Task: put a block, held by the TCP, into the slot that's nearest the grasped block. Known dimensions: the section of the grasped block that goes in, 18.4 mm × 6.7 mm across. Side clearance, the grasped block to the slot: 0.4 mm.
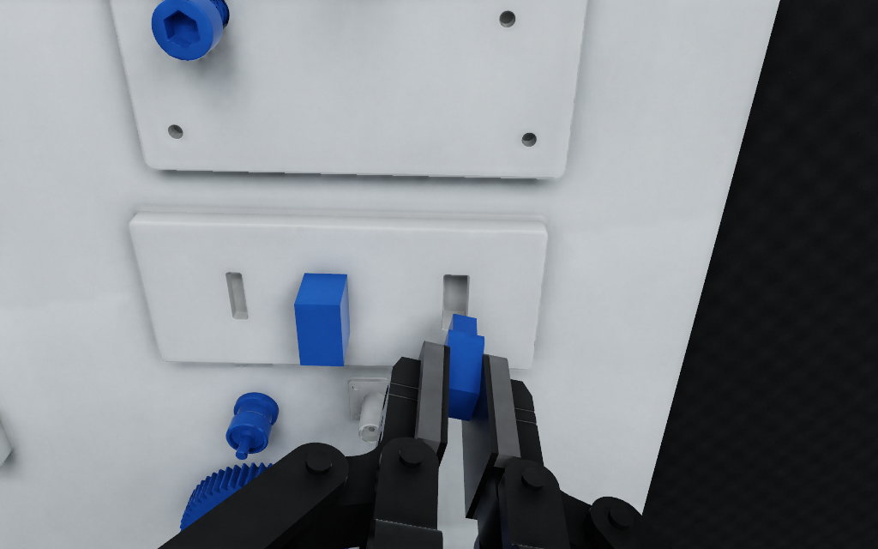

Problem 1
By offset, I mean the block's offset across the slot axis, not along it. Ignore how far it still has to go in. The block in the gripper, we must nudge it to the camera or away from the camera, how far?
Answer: To the camera, 5.0 mm.

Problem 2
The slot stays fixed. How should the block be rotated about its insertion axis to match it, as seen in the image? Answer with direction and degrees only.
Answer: counterclockwise 13.1 degrees
